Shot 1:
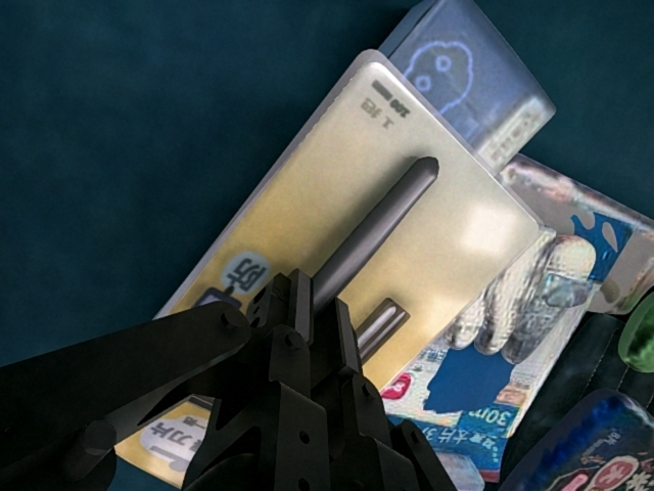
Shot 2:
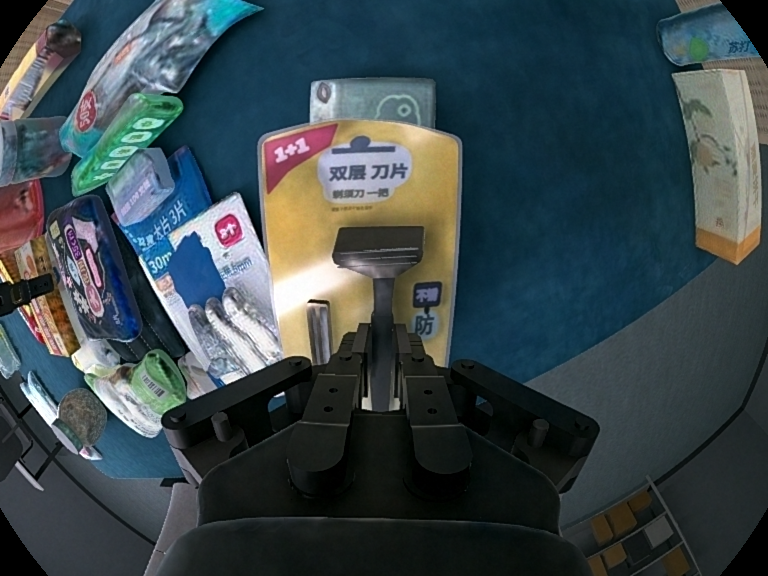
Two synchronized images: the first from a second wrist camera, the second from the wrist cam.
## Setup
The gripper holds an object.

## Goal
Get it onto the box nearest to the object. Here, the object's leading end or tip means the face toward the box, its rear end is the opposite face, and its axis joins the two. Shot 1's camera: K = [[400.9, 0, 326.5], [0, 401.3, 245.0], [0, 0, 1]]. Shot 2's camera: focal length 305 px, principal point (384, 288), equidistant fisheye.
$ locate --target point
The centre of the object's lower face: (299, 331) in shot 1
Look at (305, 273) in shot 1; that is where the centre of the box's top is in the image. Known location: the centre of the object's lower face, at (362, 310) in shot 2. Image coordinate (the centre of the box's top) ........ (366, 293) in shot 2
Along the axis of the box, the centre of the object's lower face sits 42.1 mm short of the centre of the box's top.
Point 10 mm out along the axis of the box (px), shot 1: (306, 282)
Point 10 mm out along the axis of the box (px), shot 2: (365, 299)
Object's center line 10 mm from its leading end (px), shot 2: (361, 319)
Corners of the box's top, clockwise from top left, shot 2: (307, 77), (437, 79), (409, 433), (324, 430)
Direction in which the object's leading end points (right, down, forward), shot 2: [0.00, -0.38, 0.93]
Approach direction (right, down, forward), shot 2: [-0.01, -0.38, 0.92]
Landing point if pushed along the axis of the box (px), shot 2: (366, 281)
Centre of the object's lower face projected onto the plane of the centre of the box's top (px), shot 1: (294, 286)
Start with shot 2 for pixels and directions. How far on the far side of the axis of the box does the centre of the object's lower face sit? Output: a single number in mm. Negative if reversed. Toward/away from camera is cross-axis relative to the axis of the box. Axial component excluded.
-8.5
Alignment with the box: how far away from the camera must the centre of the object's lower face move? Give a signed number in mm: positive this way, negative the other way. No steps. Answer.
8.5
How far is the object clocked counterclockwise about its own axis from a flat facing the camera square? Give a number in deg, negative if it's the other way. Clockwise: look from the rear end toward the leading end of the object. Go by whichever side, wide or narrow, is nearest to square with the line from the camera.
9
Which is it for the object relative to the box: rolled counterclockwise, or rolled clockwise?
Counterclockwise
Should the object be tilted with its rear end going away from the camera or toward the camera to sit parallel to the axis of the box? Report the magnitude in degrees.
0°
